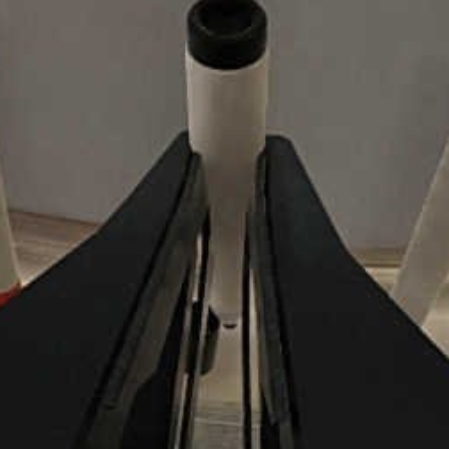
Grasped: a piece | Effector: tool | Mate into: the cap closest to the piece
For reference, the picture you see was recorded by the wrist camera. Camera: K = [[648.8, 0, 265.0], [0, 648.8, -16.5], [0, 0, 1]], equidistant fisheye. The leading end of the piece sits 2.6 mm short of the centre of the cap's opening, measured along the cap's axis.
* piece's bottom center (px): (229, 326)
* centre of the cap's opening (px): (198, 317)
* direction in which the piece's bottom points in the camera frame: [-0.04, 0.80, 0.61]
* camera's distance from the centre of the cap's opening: 16.3 cm
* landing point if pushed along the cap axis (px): (229, 331)
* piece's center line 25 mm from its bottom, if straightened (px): (239, 264)
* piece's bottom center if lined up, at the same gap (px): (199, 312)
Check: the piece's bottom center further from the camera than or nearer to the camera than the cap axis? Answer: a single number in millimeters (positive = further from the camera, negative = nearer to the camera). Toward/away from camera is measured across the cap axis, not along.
-3.1
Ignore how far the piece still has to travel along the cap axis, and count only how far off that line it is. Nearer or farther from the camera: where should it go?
farther
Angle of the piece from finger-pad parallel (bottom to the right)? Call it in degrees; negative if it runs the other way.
+0.1
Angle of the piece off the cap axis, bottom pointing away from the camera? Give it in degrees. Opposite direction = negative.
+10.0
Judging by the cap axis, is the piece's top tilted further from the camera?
no
